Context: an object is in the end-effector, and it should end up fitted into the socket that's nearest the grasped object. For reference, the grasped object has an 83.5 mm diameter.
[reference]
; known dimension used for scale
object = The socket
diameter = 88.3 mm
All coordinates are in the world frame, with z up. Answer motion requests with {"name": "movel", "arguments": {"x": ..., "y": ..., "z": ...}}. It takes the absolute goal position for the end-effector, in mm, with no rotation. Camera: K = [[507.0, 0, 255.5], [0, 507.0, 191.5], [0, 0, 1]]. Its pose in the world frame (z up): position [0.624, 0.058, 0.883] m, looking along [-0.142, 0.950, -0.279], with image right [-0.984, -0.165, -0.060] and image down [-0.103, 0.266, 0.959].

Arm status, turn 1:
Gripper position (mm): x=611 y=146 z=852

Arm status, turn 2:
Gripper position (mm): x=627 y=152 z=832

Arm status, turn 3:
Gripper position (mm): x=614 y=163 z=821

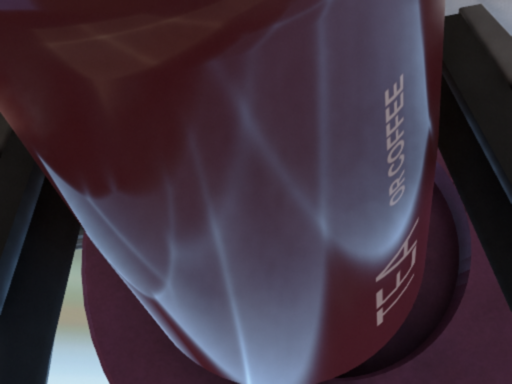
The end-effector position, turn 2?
x=627 y=152 z=832
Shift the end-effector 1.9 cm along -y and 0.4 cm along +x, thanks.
{"name": "movel", "arguments": {"x": 618, "y": 144, "z": 821}}
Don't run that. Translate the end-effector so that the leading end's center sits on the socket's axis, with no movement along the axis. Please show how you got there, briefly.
Now at x=614 y=163 z=821
Move by x=-16 y=-4 z=-4
x: 614 - 16 = 598
y: 163 - 4 = 159
z: 821 - 4 = 817
So: {"name": "movel", "arguments": {"x": 598, "y": 159, "z": 817}}
